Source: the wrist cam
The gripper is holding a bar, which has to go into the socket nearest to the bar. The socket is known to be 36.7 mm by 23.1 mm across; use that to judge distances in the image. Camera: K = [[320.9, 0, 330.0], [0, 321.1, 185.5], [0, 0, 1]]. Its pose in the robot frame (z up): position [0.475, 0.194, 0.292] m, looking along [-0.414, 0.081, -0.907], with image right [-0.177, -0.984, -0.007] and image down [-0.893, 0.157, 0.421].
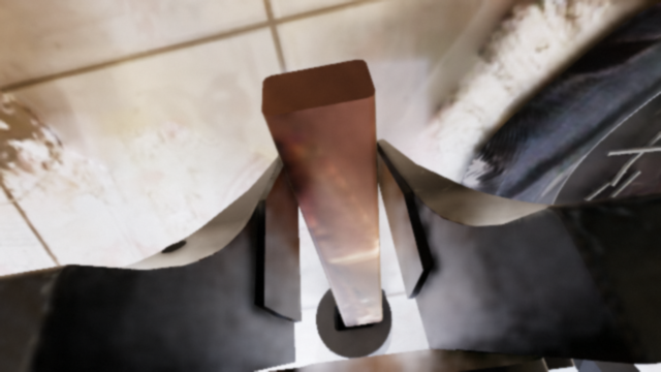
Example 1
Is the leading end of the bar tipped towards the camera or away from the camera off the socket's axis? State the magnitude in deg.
Away, 1°

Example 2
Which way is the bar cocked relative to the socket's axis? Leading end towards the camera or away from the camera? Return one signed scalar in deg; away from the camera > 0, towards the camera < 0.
+1

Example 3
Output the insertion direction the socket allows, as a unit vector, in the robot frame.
[-0.89, 0.00, -0.45]

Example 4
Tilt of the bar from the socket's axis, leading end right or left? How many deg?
Left, 1°

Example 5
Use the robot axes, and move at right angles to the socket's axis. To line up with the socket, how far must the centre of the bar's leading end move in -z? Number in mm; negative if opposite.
-2.3

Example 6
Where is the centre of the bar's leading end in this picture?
(361, 311)

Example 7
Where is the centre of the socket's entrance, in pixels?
(353, 316)

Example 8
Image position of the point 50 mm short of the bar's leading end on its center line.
(358, 293)

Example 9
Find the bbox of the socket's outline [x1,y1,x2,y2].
[332, 301, 374, 331]

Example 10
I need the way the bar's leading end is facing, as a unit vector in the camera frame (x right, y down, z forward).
[0.14, 0.60, 0.79]

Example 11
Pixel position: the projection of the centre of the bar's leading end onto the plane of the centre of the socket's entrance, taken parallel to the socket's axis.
(361, 312)

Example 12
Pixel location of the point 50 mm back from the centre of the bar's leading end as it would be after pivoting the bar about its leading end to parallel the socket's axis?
(356, 293)
